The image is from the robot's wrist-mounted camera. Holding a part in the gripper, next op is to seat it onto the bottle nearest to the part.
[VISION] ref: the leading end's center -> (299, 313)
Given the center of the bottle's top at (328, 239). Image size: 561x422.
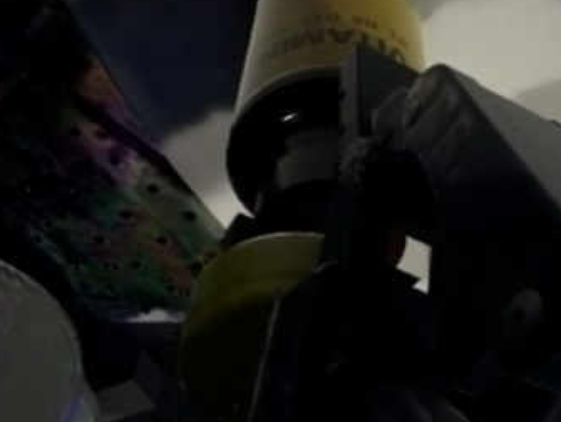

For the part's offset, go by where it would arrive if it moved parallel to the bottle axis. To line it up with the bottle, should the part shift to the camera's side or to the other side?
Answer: the other side

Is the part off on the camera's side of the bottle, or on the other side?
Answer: the camera's side

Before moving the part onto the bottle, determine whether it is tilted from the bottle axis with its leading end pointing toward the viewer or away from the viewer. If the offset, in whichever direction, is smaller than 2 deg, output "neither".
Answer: neither

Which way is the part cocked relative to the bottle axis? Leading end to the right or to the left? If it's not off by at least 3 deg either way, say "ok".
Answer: ok
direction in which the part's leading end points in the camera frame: [0.04, -0.54, 0.84]
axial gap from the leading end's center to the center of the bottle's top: 24.8 mm
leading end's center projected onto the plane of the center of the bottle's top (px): (306, 220)
